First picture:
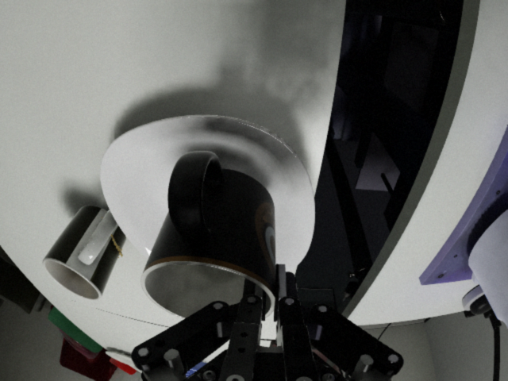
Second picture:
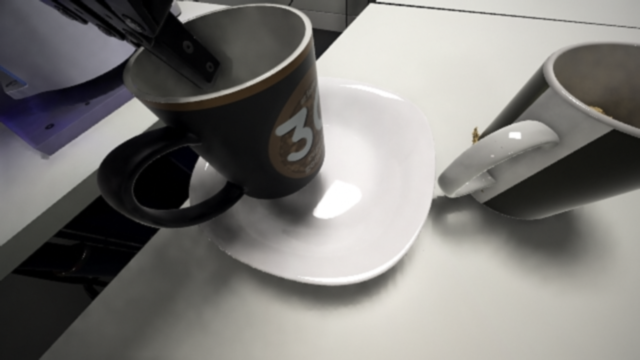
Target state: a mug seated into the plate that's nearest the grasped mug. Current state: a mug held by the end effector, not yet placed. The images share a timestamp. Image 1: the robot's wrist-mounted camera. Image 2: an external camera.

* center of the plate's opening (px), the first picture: (200, 223)
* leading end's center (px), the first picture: (224, 209)
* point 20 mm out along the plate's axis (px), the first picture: (196, 239)
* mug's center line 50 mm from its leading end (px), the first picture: (215, 254)
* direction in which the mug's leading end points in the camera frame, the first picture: [0.06, -0.62, 0.78]
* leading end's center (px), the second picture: (276, 155)
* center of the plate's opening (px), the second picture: (316, 147)
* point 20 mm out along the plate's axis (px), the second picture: (313, 131)
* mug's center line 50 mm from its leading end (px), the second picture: (253, 108)
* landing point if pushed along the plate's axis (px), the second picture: (277, 158)
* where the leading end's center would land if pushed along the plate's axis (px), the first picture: (225, 205)
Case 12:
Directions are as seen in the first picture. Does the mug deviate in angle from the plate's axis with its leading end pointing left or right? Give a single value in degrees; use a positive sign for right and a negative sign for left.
-1
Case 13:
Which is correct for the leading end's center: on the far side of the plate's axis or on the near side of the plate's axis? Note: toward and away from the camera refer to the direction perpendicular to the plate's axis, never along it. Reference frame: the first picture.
near side
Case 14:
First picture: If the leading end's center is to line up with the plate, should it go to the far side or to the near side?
far side
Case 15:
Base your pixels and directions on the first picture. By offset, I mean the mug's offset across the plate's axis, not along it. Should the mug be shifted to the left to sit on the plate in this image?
Yes
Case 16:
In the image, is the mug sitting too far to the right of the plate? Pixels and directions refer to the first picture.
Yes
